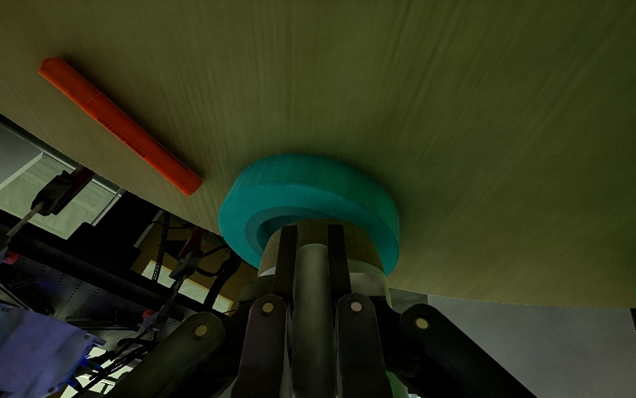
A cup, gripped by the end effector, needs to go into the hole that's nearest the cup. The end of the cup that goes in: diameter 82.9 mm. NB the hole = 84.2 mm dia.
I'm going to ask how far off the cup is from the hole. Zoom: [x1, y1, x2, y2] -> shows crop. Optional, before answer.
[150, 28, 520, 398]
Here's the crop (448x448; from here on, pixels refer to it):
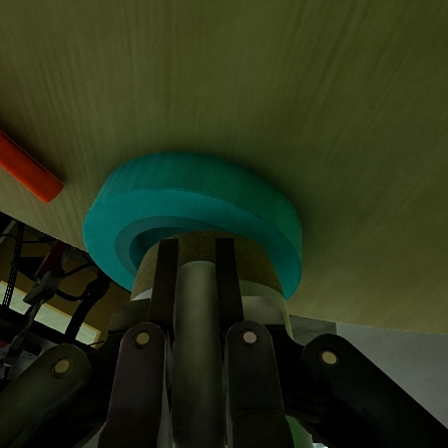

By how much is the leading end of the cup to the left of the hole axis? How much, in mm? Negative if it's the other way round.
-10.3

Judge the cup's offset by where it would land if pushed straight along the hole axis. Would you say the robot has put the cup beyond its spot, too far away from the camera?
No

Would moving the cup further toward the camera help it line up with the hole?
No

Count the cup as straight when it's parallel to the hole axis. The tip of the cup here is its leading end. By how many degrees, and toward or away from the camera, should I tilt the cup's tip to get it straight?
2.7 degrees, away from the camera.
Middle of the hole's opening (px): (188, 266)
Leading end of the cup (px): (205, 262)
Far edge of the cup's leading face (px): (197, 288)
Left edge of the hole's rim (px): (128, 251)
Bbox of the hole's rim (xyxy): [129, 226, 249, 297]
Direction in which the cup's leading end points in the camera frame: [-0.03, -0.80, 0.60]
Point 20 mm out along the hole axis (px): (181, 292)
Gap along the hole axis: 9.8 mm
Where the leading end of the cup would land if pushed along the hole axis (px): (208, 249)
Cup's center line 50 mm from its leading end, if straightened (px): (187, 344)
